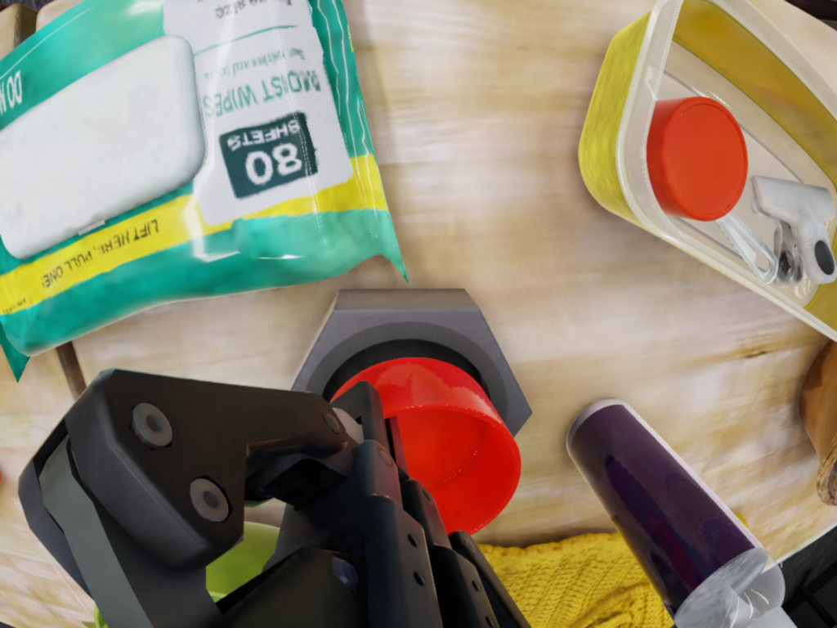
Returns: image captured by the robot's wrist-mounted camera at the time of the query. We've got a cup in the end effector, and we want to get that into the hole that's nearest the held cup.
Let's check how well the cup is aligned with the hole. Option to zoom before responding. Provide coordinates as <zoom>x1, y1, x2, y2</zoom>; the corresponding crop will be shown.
<zoom>270, 240, 560, 530</zoom>
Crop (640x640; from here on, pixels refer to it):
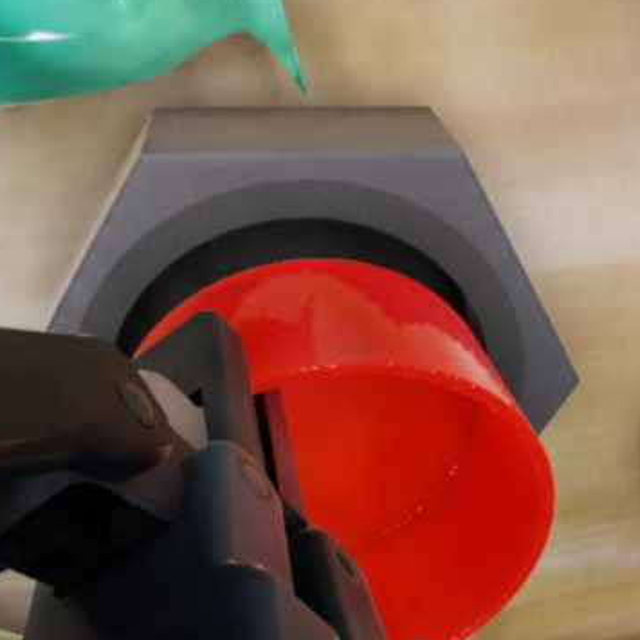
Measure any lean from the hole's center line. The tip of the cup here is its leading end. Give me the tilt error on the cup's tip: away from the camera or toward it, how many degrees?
Toward the camera, 4°
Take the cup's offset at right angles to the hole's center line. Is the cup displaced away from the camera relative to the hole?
No
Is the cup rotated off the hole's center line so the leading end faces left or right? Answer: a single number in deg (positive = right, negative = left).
-4
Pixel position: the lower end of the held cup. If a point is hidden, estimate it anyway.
[303, 421]
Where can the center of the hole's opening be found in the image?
[301, 397]
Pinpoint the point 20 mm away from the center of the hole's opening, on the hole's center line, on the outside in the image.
[308, 454]
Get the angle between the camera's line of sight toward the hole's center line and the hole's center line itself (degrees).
32
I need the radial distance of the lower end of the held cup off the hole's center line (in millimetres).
3.5
